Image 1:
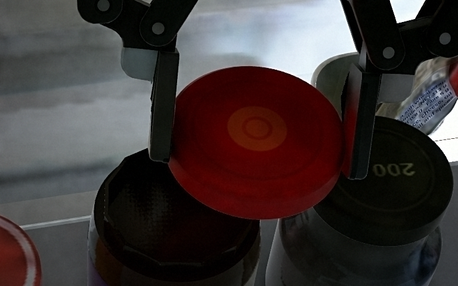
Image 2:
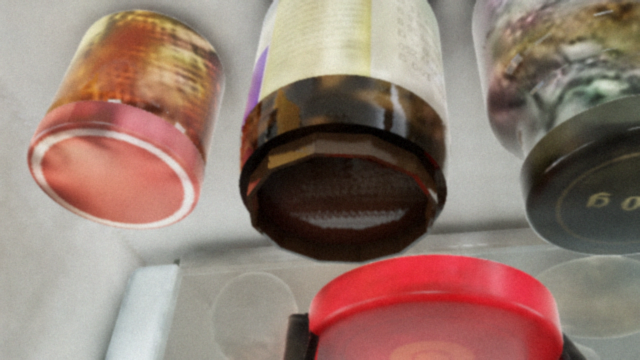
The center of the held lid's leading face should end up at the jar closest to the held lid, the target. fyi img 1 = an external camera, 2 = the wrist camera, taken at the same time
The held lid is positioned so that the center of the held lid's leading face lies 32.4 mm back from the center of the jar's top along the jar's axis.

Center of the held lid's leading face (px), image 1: (253, 148)
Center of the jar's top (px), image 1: (178, 200)
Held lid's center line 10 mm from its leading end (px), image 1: (256, 130)
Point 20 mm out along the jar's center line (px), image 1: (182, 167)
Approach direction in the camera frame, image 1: [-0.11, 0.64, 0.76]
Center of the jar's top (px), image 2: (340, 215)
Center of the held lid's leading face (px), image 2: (429, 319)
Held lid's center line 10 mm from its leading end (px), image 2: (431, 355)
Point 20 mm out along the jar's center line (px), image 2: (338, 273)
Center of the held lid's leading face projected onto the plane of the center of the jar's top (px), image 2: (422, 219)
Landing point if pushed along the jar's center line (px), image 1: (243, 202)

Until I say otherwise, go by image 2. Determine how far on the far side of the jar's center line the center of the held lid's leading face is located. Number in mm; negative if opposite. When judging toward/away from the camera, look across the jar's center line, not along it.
2

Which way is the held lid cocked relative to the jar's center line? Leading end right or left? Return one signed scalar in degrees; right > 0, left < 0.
0

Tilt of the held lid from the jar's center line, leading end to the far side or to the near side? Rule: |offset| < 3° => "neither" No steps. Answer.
neither

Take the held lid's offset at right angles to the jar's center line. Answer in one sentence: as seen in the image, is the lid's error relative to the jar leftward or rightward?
Its error is rightward.

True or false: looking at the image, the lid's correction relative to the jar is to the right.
False
